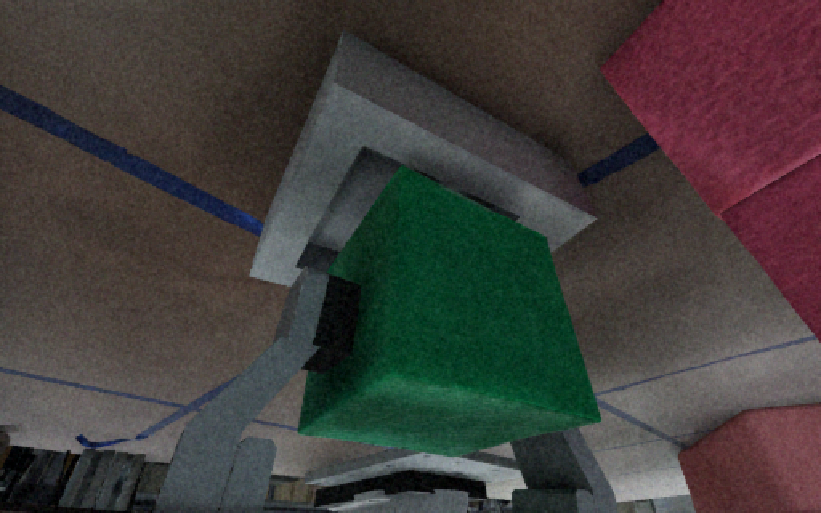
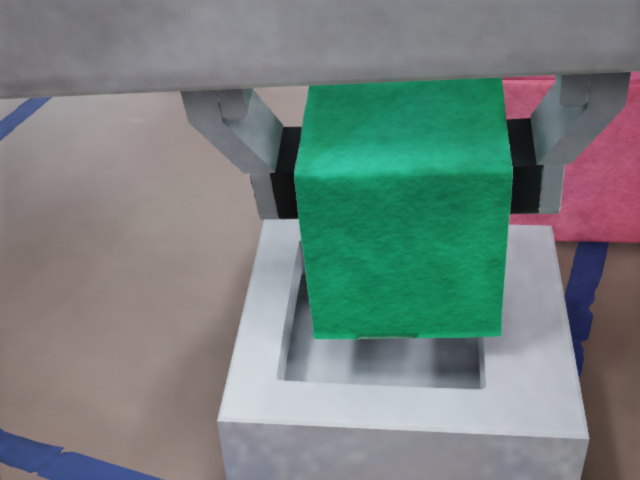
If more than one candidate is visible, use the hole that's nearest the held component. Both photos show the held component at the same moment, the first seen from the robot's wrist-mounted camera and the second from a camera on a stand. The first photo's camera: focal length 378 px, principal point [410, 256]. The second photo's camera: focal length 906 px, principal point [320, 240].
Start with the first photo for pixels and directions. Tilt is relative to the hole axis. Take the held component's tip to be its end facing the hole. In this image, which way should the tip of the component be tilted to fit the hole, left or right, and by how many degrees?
Left, 5 degrees
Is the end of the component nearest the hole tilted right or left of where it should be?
right
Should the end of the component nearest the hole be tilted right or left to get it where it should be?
left
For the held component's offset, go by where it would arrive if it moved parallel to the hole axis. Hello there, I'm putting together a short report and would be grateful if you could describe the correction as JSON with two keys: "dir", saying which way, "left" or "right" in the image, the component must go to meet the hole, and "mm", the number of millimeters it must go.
{"dir": "left", "mm": 8.5}
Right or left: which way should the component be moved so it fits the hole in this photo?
left
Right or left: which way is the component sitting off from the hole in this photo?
right
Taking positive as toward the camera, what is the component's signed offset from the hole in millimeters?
+2.6 mm
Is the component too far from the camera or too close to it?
Too close to the camera, by 2.6 mm.
